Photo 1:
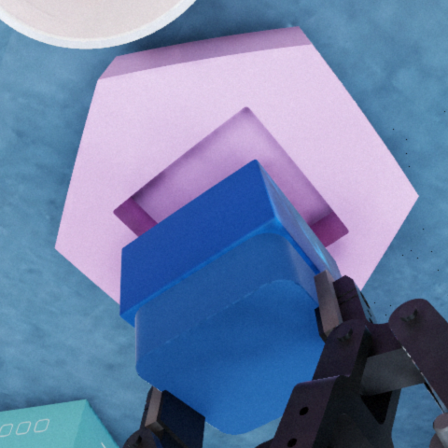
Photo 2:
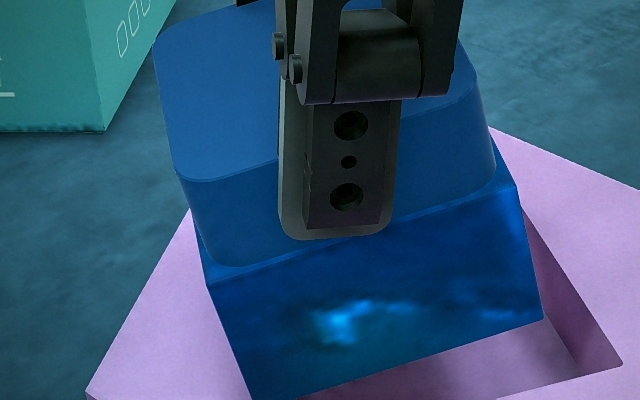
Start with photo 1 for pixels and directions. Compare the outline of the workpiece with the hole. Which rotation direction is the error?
Clockwise
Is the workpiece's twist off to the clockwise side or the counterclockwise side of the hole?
clockwise
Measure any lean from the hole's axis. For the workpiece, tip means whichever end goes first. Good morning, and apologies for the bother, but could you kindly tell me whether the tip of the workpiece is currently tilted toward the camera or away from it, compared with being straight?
Toward
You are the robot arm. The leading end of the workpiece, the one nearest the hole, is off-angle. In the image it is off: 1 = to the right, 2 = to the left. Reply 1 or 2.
2
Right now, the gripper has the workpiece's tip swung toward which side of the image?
Left
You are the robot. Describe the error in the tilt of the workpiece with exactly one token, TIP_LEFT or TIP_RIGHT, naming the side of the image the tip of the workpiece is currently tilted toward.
TIP_LEFT
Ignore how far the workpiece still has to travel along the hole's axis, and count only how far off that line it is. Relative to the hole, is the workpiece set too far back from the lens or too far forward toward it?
Too far back from the lens, 12.2 mm.
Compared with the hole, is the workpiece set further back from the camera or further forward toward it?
Further back
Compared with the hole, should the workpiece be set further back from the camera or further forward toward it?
Further forward
